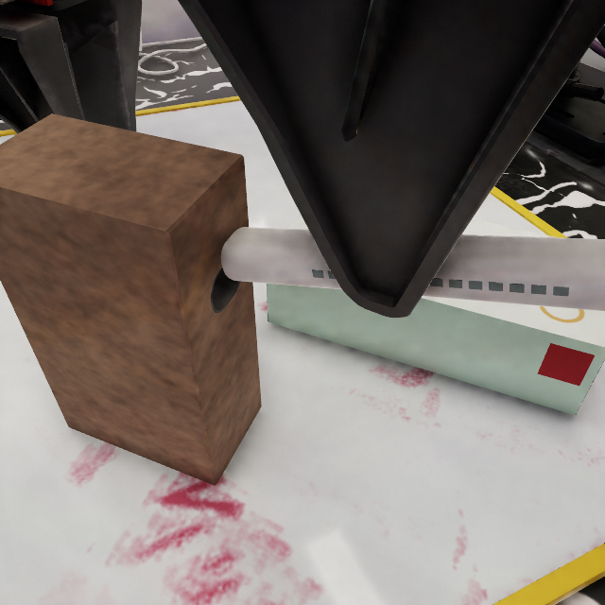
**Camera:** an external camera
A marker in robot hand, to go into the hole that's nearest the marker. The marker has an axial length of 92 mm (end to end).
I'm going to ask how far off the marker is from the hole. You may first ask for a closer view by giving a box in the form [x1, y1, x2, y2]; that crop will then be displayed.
[180, 130, 380, 330]
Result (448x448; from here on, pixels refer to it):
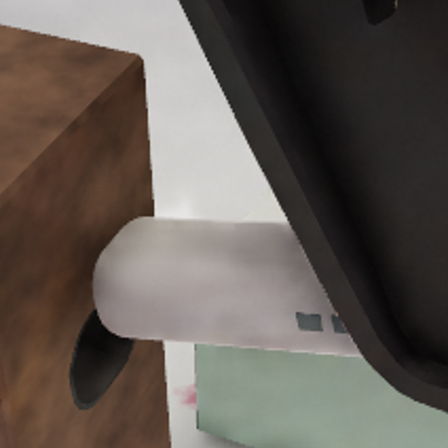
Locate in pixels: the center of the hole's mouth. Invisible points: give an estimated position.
(106, 343)
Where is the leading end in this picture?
(122, 276)
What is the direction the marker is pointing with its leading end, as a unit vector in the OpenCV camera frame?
[-0.90, -0.09, 0.43]
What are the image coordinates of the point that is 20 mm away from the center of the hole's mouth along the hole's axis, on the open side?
(277, 393)
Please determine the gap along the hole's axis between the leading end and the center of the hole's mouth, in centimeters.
0.25
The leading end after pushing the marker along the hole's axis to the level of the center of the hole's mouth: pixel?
(101, 270)
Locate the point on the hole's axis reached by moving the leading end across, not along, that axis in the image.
(126, 349)
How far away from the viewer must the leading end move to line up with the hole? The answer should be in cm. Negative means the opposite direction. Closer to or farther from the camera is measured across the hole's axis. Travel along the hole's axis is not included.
0.62
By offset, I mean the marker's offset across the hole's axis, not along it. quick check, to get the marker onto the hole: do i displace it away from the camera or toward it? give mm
away from the camera, 6.2 mm
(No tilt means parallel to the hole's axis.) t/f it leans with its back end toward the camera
true
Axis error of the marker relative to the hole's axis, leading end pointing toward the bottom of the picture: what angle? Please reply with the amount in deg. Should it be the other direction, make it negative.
10
